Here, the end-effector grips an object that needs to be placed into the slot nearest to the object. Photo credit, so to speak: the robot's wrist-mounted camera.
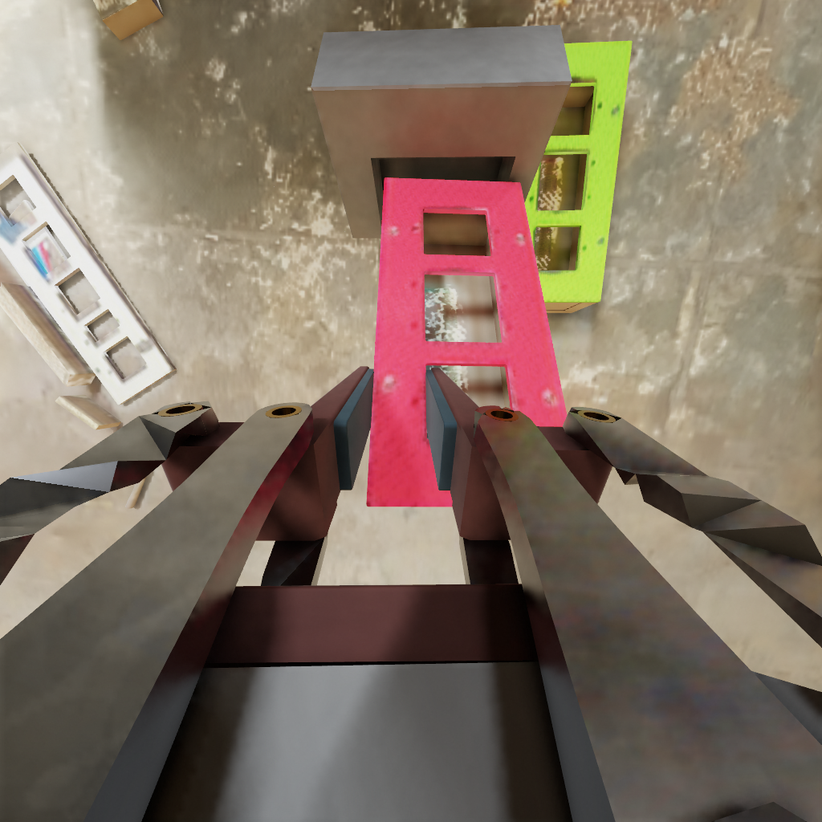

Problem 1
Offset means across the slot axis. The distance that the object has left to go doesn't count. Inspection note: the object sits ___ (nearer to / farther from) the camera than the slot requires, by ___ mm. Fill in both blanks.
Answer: Farther from, 6.7 mm

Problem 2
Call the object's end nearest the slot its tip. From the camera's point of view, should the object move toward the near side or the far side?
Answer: Toward the near side.

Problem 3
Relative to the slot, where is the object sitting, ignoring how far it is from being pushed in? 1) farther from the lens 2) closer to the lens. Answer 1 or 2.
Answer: 1

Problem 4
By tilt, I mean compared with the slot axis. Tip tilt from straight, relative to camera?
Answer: 2.4° away from the camera.

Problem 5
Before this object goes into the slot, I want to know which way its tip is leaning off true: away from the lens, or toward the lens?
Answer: Away from the lens

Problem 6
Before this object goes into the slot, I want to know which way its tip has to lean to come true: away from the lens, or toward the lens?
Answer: Toward the lens

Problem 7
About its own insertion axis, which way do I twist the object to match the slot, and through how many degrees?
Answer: Counterclockwise, through 3.2 degrees.

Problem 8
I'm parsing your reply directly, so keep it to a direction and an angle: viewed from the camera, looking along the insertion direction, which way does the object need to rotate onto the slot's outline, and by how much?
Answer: counterclockwise 3.2°

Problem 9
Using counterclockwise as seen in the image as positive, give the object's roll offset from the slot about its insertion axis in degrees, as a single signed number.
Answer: -3.2

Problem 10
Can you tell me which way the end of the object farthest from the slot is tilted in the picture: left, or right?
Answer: Right

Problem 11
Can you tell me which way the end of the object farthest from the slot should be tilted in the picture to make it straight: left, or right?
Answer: Left

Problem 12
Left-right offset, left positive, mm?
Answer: -5.2 mm

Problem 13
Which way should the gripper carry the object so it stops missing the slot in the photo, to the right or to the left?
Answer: It should carry it to the left.
